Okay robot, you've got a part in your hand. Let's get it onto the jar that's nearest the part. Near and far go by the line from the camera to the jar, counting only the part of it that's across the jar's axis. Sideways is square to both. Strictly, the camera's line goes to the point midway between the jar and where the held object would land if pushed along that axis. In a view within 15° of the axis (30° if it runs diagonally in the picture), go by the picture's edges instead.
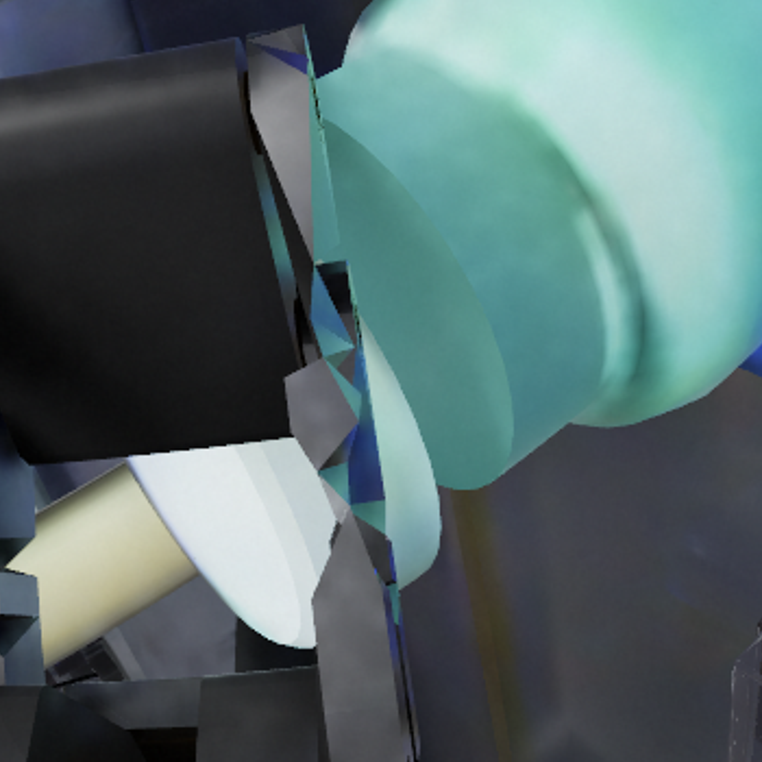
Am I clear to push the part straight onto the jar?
No. Move the part 0.004 m toward the top of the picture and 0.010 m nearer to the camera. Then push it straight on.
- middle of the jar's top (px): (356, 306)
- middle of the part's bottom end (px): (285, 381)
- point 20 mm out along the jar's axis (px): (235, 379)
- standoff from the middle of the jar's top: 0.011 m
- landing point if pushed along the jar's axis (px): (347, 342)
